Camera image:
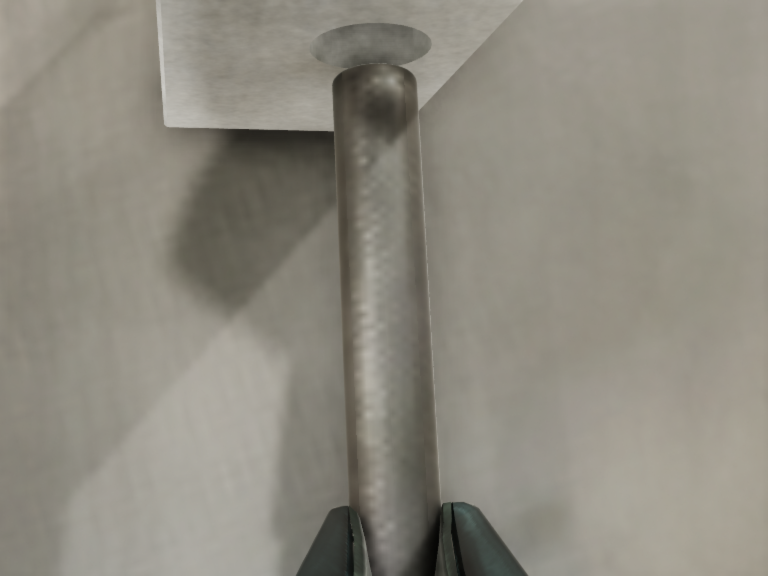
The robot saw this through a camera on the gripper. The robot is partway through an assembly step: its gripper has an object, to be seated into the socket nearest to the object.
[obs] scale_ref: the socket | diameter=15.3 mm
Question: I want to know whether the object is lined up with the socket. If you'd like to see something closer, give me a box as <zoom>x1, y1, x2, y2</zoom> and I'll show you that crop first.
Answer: <zoom>180, 0, 610, 430</zoom>
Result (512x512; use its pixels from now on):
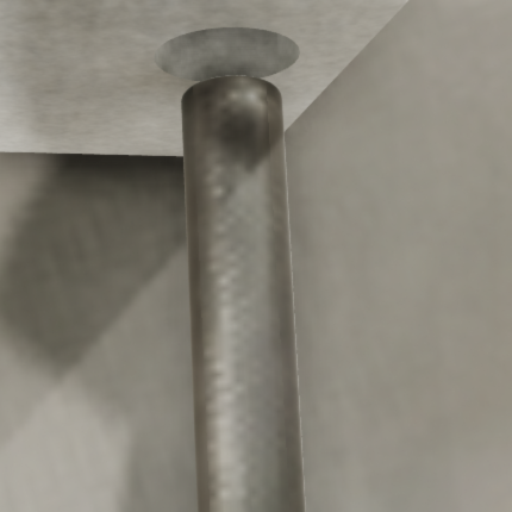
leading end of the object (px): x=231, y=93
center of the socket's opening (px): x=227, y=57
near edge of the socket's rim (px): x=225, y=27
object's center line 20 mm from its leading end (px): x=240, y=274
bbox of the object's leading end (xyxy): [180, 71, 281, 114]
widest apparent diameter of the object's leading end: 100 px
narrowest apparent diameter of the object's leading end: 42 px
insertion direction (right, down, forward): [-0.04, -1.00, 0.08]
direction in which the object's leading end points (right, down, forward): [-0.05, -0.99, 0.16]
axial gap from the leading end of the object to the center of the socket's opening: 3 mm
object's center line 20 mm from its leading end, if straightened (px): x=239, y=277
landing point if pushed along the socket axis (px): x=230, y=66
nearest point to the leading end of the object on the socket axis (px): x=228, y=85
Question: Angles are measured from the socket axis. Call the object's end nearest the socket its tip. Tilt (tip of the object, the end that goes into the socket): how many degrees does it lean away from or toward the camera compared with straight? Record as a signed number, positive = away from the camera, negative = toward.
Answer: 5°
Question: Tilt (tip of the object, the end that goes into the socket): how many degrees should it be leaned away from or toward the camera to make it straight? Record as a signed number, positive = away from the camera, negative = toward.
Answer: -5°
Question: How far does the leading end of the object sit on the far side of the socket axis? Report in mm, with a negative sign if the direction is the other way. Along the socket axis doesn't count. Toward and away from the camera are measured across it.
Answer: 3
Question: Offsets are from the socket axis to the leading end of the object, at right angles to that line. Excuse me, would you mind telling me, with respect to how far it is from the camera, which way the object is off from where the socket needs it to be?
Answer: Too far from the camera
